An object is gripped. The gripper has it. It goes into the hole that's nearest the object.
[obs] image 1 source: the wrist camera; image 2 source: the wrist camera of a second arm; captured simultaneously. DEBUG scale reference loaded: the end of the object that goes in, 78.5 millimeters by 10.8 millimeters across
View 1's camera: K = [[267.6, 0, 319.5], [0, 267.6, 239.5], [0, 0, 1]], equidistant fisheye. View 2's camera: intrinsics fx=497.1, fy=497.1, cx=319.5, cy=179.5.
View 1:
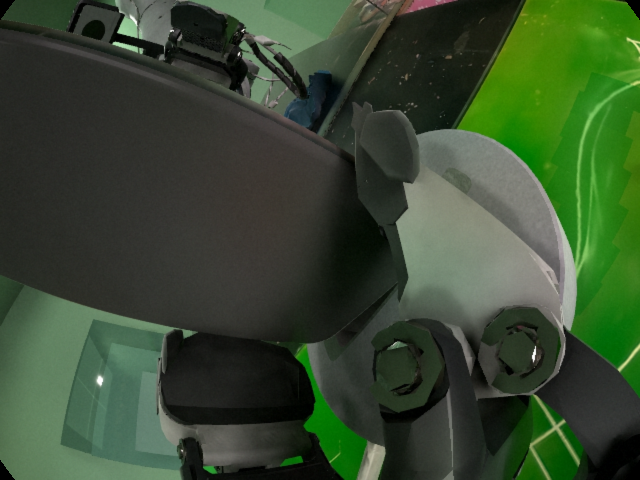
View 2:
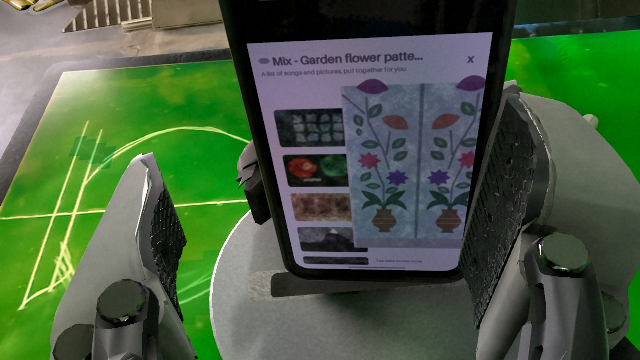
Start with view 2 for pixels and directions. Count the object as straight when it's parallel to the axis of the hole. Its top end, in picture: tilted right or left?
left
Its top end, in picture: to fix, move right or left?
right
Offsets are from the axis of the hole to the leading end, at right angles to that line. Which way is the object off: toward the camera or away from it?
Away from the camera, 1.4 mm.
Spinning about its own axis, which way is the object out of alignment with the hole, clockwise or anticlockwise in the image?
It's out clockwise.
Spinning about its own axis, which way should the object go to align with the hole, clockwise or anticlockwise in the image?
It should go anticlockwise.
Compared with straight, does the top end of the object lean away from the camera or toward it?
away
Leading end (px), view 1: (375, 289)
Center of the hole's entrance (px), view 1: (387, 277)
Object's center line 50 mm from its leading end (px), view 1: (262, 262)
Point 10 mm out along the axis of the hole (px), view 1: (369, 272)
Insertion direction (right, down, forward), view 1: [0.84, 0.28, 0.46]
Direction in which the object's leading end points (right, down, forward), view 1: [0.79, 0.27, 0.56]
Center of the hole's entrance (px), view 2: (360, 278)
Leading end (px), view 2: (375, 273)
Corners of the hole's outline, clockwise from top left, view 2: (270, 273), (447, 258), (454, 282), (270, 297)
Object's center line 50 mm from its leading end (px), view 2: (372, 193)
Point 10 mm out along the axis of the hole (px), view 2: (361, 265)
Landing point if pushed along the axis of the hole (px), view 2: (375, 276)
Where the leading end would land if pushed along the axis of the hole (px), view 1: (379, 290)
